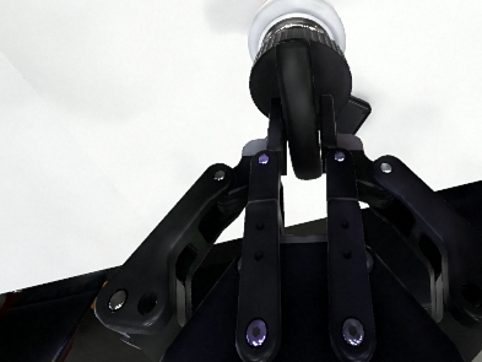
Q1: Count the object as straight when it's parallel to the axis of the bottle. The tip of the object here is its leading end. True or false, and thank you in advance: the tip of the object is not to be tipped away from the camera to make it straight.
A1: False
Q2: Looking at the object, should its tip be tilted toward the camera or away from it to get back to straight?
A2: away
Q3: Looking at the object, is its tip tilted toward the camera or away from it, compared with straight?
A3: toward
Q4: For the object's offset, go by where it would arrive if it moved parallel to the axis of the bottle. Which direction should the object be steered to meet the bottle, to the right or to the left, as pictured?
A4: It should be steered to the left.
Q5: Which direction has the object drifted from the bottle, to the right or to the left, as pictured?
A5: It has drifted to the right.
